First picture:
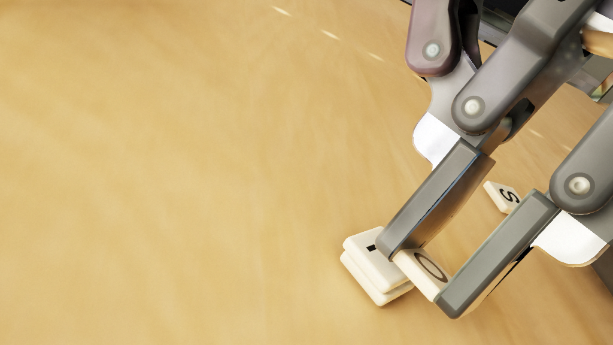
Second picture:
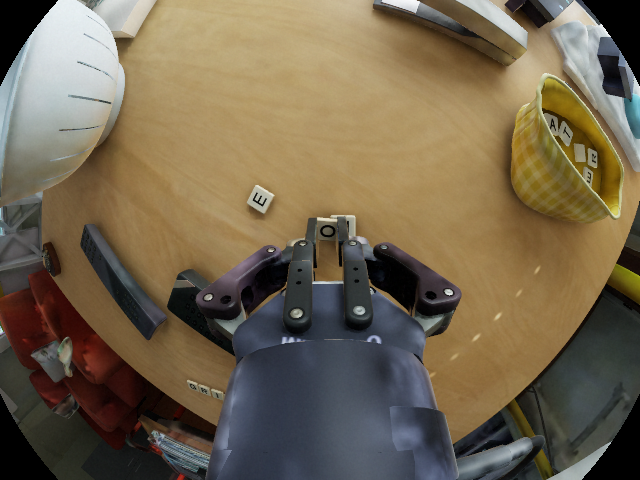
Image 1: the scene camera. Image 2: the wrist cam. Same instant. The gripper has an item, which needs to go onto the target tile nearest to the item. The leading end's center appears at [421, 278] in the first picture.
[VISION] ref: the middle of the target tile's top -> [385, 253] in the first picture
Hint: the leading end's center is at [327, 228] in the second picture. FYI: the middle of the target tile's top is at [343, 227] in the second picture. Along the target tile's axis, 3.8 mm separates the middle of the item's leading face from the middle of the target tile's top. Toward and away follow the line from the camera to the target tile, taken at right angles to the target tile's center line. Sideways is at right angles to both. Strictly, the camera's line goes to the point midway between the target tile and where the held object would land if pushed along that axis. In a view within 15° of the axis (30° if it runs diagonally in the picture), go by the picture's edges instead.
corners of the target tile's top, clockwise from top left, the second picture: [331, 216], [355, 216], [355, 239], [331, 239]
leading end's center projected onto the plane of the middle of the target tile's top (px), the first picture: [413, 286]
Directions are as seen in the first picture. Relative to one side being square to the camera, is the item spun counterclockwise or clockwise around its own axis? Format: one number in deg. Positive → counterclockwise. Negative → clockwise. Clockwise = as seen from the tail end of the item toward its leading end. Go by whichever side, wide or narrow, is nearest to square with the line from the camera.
-19
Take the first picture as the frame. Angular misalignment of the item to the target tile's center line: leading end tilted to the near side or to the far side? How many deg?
17° to the near side
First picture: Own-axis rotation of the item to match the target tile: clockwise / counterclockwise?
counterclockwise
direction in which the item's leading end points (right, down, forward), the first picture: [-0.57, 0.78, 0.27]
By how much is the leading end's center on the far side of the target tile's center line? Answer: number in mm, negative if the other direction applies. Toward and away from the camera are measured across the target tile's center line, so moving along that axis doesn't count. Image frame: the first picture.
-3.0
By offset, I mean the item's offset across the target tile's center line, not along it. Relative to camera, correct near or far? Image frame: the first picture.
Far
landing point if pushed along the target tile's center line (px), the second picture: [328, 227]
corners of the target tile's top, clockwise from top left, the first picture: [346, 236], [382, 223], [423, 269], [389, 287]
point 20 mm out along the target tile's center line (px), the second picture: [343, 233]
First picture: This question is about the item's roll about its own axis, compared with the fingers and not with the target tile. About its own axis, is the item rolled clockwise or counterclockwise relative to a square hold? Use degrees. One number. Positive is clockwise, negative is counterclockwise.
7
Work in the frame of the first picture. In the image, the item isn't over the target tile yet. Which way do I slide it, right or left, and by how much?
Left, 12.0 mm
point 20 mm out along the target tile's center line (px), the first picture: [424, 206]
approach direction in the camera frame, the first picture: [-0.44, 0.72, 0.53]
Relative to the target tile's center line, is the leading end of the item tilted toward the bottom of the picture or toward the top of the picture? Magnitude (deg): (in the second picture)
16° up
